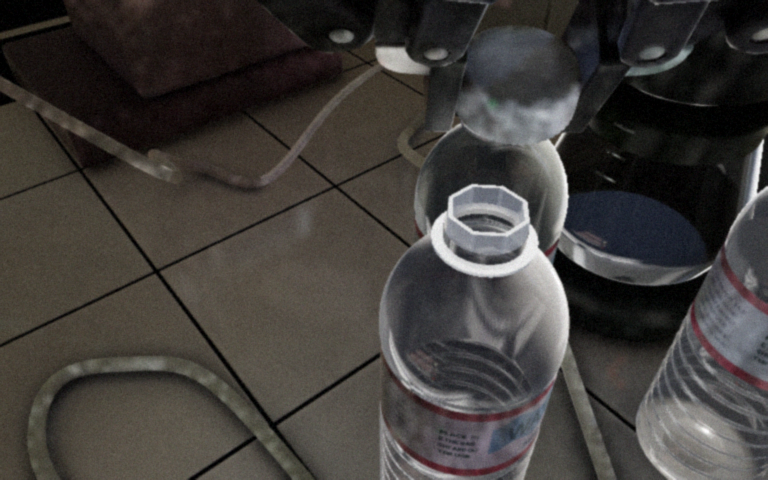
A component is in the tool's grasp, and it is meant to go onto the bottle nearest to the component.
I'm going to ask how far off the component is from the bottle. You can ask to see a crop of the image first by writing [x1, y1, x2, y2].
[340, 0, 690, 350]
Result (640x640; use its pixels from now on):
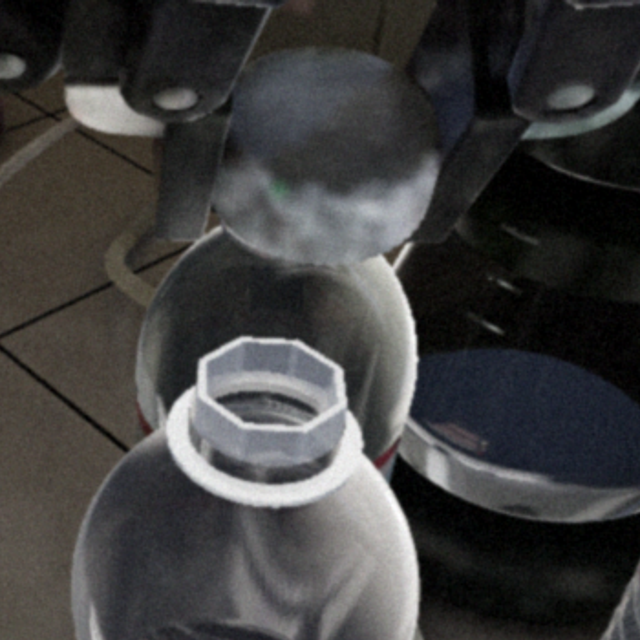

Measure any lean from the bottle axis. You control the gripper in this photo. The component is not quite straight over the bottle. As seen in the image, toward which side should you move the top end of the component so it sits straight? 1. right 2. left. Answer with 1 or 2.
2

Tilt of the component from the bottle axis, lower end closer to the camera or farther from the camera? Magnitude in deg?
14° farther

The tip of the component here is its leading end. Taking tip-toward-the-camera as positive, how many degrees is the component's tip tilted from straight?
-14 degrees

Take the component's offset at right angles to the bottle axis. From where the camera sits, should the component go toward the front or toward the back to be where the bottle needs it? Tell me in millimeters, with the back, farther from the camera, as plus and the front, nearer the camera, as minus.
+2 mm

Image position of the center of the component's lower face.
(314, 182)

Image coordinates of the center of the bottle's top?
(271, 381)

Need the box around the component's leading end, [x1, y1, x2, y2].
[203, 106, 428, 267]

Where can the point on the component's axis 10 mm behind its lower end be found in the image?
(328, 124)

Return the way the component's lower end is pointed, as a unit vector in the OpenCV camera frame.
[0.00, 0.54, 0.84]

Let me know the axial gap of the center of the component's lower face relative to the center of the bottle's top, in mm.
36

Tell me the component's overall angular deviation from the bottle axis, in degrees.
14
